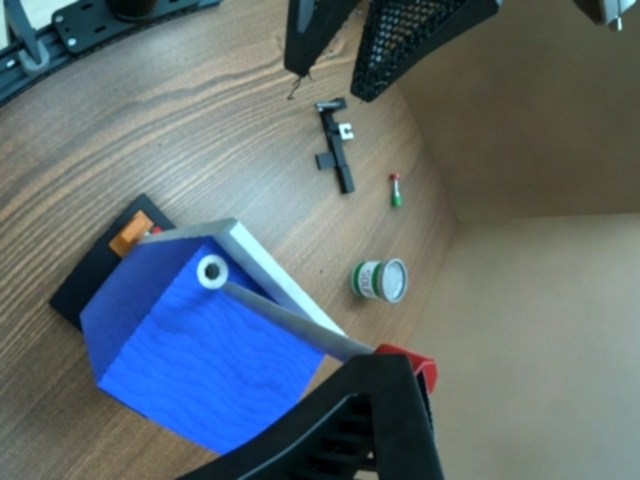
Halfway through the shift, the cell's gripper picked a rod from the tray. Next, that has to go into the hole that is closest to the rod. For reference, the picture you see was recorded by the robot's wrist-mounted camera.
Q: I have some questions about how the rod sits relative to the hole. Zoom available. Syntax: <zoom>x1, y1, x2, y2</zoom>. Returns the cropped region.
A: <zoom>170, 230, 270, 330</zoom>
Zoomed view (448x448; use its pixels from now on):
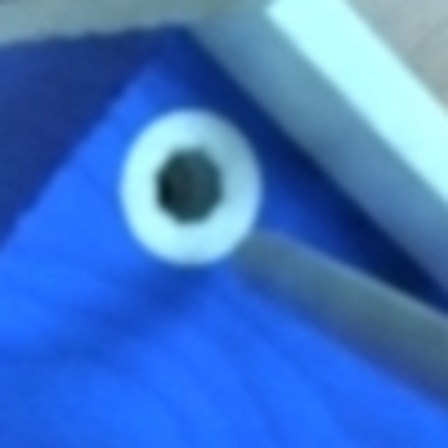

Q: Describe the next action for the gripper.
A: Tilt the rod's back end 8° toward the top of the picture and 4° to the far side, pivoting on its leading end. Move the rod 6.6 mm toward the top of the picture and 5.4 mm to the near side. Then push it straight in.

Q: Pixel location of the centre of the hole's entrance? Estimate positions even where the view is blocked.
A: (192, 187)

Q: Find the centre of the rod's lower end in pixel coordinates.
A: (243, 251)

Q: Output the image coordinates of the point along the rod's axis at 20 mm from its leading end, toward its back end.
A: (313, 290)

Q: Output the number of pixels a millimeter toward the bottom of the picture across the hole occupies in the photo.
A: 8.5

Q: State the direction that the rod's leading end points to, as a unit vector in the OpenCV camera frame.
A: [-0.62, -0.09, 0.78]

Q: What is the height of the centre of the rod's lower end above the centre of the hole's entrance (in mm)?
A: 4.9 mm

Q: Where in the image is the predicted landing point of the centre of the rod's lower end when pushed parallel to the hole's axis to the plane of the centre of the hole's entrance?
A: (225, 247)

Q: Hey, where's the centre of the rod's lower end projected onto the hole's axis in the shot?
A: (210, 189)
